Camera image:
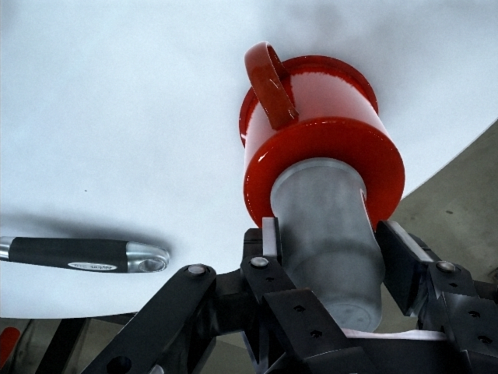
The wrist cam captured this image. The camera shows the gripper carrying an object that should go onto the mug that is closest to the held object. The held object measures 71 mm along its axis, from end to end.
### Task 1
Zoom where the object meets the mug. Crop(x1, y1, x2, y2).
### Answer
crop(200, 70, 490, 360)
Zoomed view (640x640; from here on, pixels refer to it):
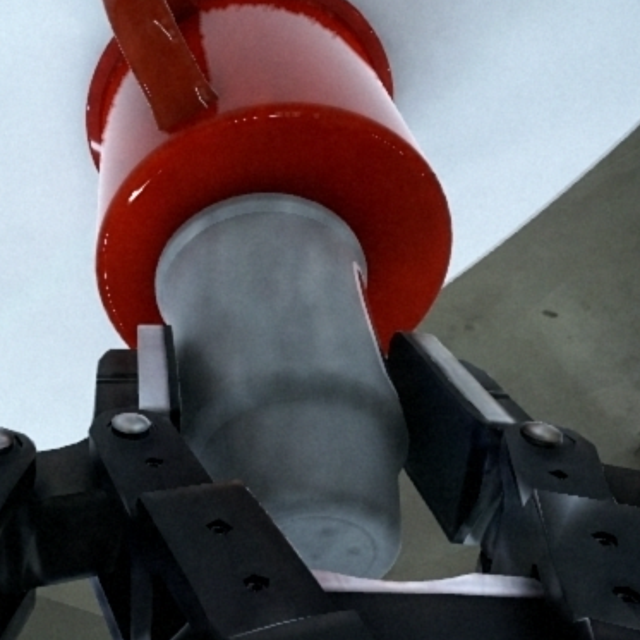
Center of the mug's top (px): (270,275)
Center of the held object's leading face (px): (258,277)
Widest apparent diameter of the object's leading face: 209 px
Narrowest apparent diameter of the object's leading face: 163 px
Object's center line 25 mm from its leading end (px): (272,354)
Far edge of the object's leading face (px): (274,353)
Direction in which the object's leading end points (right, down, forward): [0.03, -0.58, 0.81]
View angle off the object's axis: 38°
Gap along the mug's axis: 1.4 mm
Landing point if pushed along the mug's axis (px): (257,274)

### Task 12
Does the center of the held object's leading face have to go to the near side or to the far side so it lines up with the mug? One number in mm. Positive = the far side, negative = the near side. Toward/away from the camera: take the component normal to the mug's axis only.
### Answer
1.0

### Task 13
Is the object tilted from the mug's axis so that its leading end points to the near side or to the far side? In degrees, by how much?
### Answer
Near side, 1°

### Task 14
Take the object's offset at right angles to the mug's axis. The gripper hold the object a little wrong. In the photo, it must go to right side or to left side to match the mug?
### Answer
Right side

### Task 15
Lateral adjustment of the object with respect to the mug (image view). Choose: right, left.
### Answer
Right

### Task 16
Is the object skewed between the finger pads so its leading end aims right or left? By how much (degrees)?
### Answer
Right, 1°
